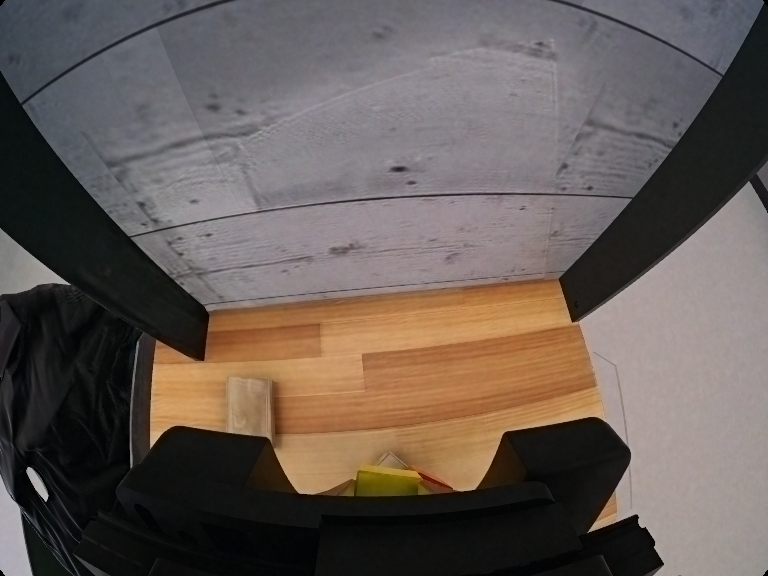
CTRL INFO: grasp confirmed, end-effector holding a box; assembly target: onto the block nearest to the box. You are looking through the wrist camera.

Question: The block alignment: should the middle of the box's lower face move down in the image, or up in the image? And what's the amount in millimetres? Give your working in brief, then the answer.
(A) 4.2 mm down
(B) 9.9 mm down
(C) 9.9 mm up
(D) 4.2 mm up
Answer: Leading end at [385, 494], block at [419, 509]
Gap along the axis ≈ 3.6 mm
Pushed straight on, it lands at [385, 493]
Its miss has a component of 17.4 px up in the image
Scale that way ≈ 1.75 px/mm
Offset = 17.4 / 1.75 = 9.9 mm
=> B
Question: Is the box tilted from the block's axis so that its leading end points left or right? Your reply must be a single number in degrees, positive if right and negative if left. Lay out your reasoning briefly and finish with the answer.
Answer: Leading end at [385, 494]
10 mm back along its center line: [385, 498]
If it were straight, that would be at [385, 498]
The difference has a component of 0.2 px left
At about 2.08 px/mm, that's 0.2 / 2.08 = 0.1 mm
Its tail end leans asin(0.1 / 10) = 1° that way, so its leading end points right
=> 1
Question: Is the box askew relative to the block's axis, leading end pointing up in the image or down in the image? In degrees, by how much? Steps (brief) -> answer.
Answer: Leading end at [385, 494]
10 mm back along its center line: [385, 498]
If it were straight, that would be at [385, 498]
The difference has a component of 0.2 px up in the image
At about 1.9 px/mm, that's 0.2 / 1.9 = 0.1 mm
Its tail end leans asin(0.1 / 10) = 1° that way, so its leading end points down in the image
=> Down, 1°
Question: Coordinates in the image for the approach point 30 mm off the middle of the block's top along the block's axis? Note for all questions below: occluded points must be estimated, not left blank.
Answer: [427, 524]
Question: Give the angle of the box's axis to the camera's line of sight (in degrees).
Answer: 11°
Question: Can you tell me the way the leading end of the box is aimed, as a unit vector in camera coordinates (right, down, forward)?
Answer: [0.00, 0.43, 0.90]
